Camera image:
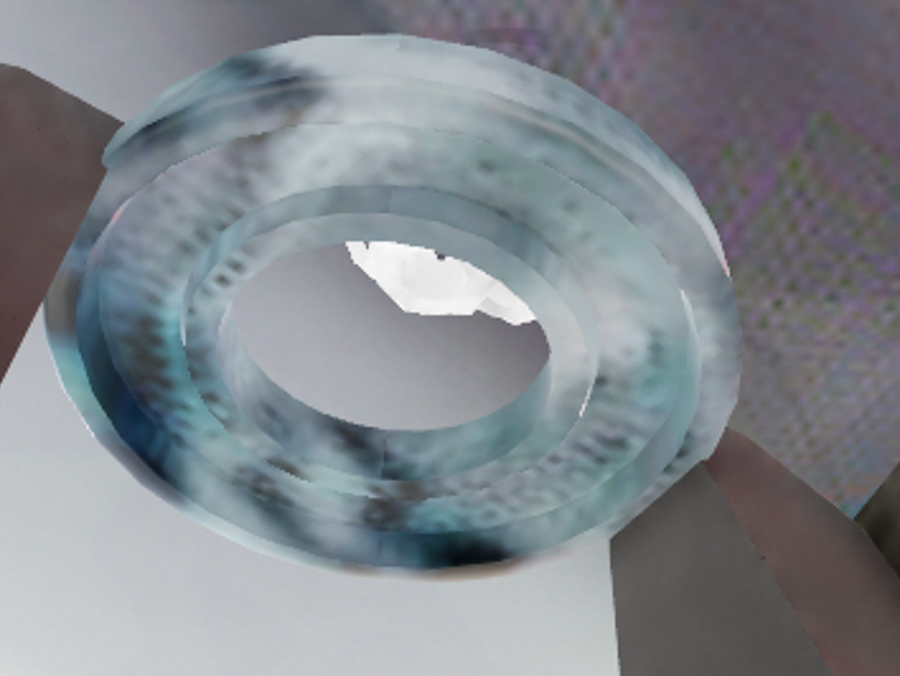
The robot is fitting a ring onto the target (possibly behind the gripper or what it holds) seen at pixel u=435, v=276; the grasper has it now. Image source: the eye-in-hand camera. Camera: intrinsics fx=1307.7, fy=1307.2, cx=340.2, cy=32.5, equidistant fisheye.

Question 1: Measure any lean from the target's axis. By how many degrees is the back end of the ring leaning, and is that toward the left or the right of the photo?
3°, toward the right.
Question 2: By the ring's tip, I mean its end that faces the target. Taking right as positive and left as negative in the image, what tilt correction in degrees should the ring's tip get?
3°
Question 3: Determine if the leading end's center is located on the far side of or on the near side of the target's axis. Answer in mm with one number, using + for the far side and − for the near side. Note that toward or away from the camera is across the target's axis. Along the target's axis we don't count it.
0
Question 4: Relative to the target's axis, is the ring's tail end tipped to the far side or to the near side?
near side
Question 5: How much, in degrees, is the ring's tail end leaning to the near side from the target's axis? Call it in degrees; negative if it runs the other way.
5
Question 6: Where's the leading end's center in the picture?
(392, 321)
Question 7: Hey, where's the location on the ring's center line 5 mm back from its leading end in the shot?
(383, 371)
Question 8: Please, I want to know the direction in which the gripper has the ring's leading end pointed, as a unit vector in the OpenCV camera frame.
[0.14, -0.51, 0.85]
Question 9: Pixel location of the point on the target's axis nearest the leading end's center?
(423, 331)
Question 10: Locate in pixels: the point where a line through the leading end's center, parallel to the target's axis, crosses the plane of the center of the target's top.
(405, 267)
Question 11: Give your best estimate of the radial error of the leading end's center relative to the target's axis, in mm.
2 mm
